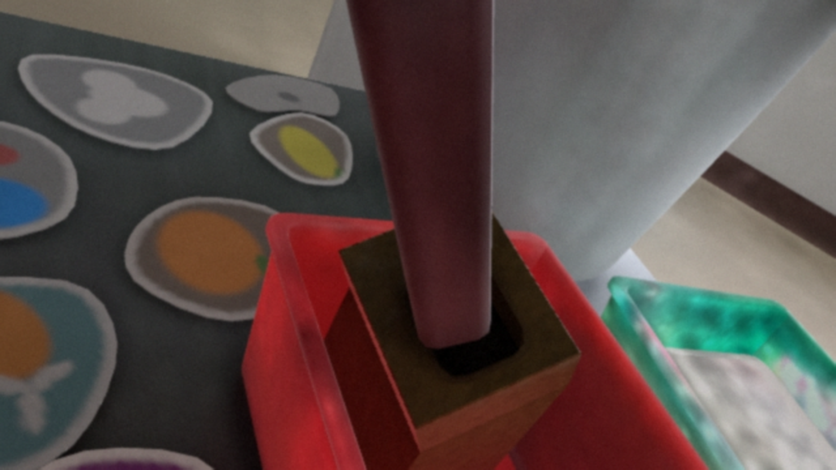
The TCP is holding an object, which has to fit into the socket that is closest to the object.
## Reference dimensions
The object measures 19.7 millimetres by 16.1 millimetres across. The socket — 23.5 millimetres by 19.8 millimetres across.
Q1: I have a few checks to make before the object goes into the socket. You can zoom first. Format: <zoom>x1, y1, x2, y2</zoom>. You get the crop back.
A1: <zoom>270, 30, 710, 470</zoom>
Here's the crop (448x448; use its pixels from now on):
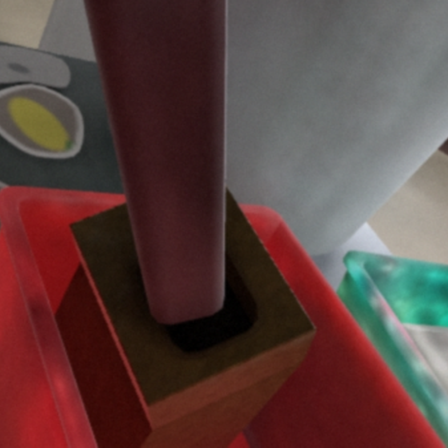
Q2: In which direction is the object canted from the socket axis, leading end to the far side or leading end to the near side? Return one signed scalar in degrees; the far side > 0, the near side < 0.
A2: -2
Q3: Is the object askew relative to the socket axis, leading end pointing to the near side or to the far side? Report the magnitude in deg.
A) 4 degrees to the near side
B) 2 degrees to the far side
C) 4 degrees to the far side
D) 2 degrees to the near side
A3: D
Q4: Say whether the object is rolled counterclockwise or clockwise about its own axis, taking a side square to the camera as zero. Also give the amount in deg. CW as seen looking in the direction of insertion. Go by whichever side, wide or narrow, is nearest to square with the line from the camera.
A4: Counterclockwise, 8 degrees
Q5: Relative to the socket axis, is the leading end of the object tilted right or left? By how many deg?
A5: Right, 2 degrees
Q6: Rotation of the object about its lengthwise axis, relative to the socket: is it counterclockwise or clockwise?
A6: Clockwise
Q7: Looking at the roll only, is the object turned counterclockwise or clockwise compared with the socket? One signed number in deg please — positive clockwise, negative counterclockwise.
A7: 11
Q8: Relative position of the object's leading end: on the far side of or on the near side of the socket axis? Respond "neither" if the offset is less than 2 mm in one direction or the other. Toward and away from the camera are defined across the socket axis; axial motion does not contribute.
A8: Far side
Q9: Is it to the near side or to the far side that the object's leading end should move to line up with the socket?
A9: Near side
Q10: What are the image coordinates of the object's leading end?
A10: x=180, y=279
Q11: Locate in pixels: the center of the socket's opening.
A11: x=199, y=293
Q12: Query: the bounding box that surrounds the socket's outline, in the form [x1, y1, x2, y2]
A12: [144, 241, 258, 351]
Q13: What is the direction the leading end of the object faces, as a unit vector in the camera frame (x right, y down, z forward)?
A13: [0.09, 0.57, 0.82]
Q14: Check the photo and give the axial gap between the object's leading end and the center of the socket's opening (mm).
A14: 0.5 mm
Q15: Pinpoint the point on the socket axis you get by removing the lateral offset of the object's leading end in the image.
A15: x=199, y=292
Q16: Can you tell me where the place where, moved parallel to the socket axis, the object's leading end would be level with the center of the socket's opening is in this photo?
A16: x=180, y=280
